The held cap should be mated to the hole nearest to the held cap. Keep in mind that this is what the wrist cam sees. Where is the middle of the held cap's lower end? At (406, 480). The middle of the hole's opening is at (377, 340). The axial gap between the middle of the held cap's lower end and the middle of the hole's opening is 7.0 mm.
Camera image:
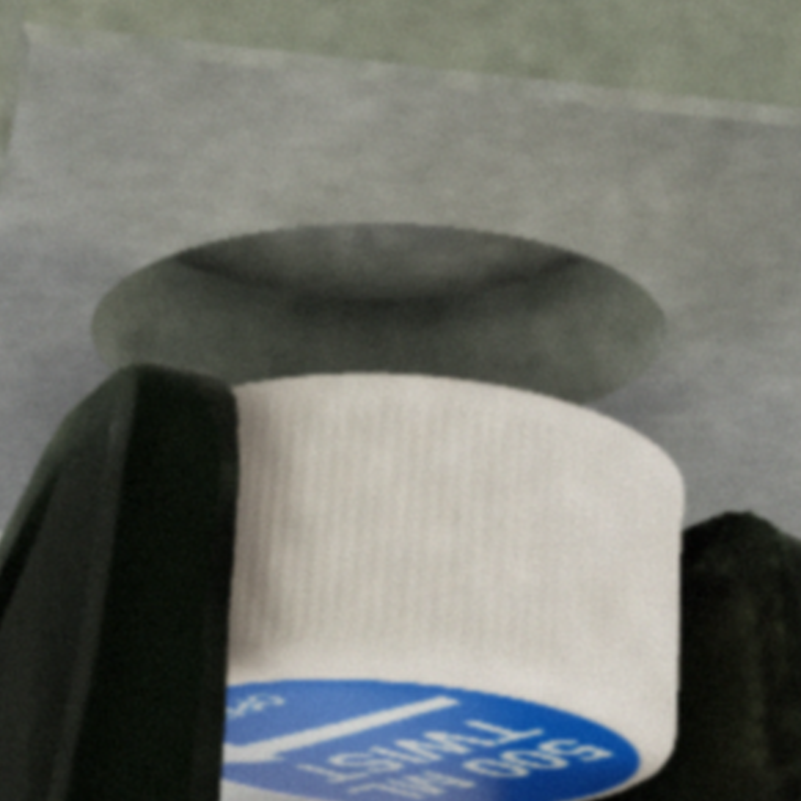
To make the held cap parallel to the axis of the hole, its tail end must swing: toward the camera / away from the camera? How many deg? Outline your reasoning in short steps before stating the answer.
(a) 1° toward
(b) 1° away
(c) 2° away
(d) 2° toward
If it were straight, the held cap would be seen about 72° from end-on
It's seen about 70° from end-on
Its tail end leans 72 - 70 = 2° toward the camera, so its leading end points away from the camera
=> c
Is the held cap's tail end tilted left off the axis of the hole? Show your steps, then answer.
Leading end at (406, 480)
10 mm back along its center line: (395, 659)
If it were straight, that would be at (406, 661)
The difference has a component of 11.1 px left
At about 19.02 px/mm, that's 11.1 / 19.02 = 0.6 mm
Its tail end leans asin(0.6 / 10) = 3° that way, so its leading end points right
=> yes
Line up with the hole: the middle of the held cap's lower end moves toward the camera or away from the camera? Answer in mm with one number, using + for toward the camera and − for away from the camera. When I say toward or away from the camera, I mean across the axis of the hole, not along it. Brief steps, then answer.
Leading end at (406, 480), hole at (377, 340)
Gap along the axis ≈ 7.0 mm
Pushed straight in, it lands at (405, 359)
Its miss has a component of 18.4 px away from the camera
Scale that way ≈ 6.59 px/mm
Offset = 18.4 / 6.59 = 2.8 mm
=> 2.8
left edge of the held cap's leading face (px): (134, 463)
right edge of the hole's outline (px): (666, 341)
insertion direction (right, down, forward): [0.02, -0.91, 0.42]
